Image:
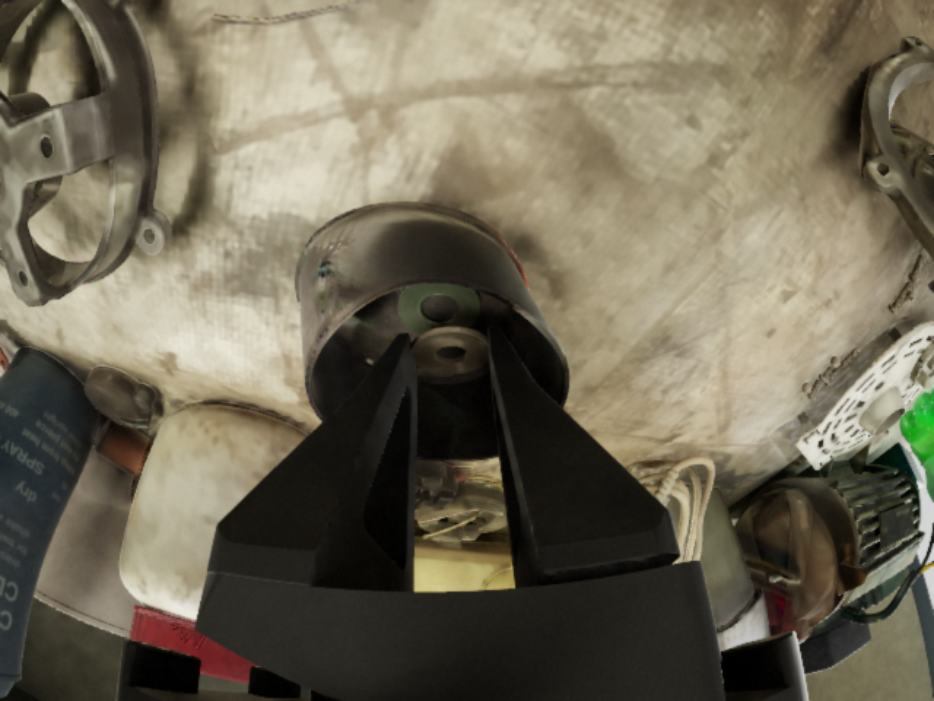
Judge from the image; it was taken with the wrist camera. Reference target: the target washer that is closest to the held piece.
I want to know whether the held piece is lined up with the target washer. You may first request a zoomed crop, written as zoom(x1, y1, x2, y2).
zoom(370, 250, 540, 420)
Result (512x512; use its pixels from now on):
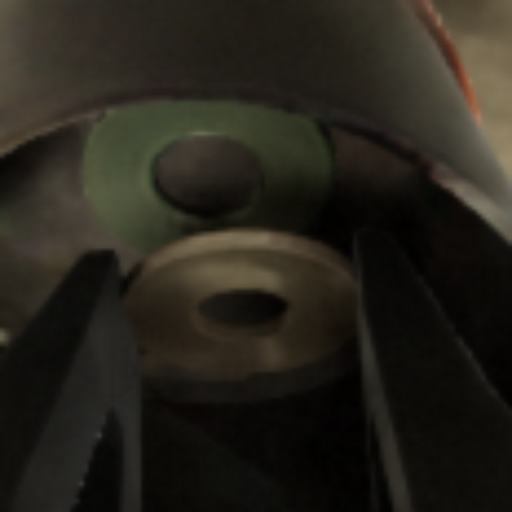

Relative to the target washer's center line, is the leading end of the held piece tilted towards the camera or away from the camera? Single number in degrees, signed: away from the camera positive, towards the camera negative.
-11

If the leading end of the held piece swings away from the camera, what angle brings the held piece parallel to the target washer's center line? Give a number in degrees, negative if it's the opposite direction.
11

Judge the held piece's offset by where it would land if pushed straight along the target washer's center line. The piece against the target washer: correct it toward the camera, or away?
toward the camera

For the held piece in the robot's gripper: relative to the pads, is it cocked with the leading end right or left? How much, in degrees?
Hard to tell from this view: somewhere between 21° left and 29° right. A closer look or another angle would help.

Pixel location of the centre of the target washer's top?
(209, 178)

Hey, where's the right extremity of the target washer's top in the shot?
(339, 178)

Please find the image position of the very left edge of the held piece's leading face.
(119, 300)

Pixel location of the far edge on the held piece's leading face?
(241, 359)

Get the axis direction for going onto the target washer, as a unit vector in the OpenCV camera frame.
[-0.04, -0.73, 0.68]

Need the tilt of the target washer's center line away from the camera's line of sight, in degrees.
41°

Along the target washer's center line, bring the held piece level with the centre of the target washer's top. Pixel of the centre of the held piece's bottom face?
(241, 195)

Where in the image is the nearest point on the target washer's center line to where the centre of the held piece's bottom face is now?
(208, 281)
